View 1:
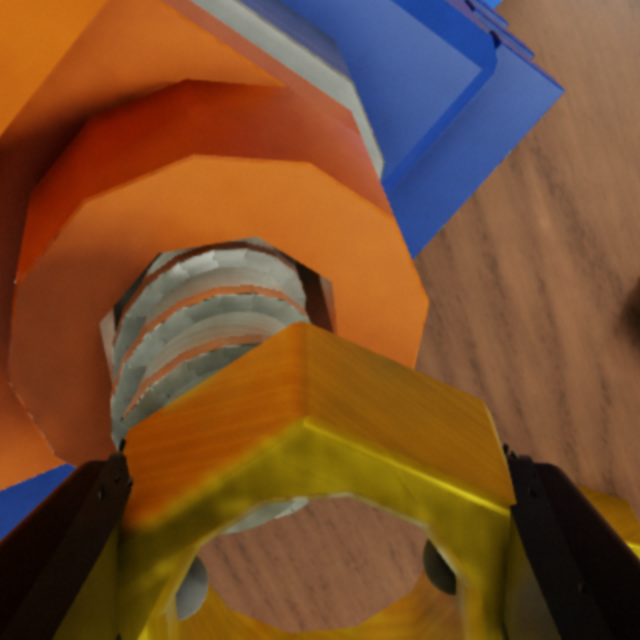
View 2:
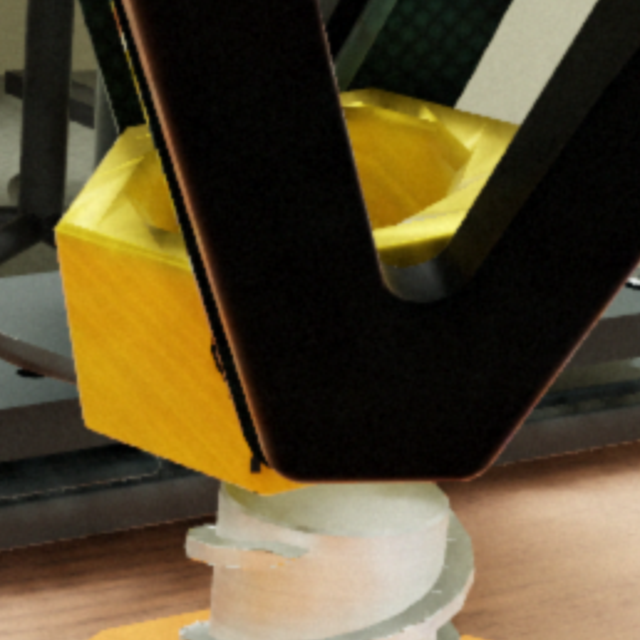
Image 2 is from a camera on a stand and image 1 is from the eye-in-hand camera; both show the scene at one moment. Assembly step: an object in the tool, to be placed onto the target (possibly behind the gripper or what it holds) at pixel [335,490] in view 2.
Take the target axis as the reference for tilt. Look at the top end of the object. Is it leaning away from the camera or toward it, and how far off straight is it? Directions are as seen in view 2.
Toward the camera, 10.1 degrees

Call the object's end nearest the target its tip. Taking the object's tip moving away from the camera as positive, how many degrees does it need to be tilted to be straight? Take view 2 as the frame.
-10.1°

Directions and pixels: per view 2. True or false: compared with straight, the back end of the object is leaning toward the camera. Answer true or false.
true

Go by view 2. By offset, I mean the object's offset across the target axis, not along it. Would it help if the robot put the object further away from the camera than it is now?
No

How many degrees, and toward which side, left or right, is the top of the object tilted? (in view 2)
9.3 degrees, left

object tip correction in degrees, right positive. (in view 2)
-9.3

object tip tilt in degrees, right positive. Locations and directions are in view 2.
9.3

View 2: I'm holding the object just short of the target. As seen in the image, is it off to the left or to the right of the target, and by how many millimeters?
To the left, 1.8 mm

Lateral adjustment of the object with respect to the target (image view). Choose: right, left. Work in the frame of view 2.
Right

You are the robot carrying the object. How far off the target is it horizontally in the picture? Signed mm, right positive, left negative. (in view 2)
-1.8 mm
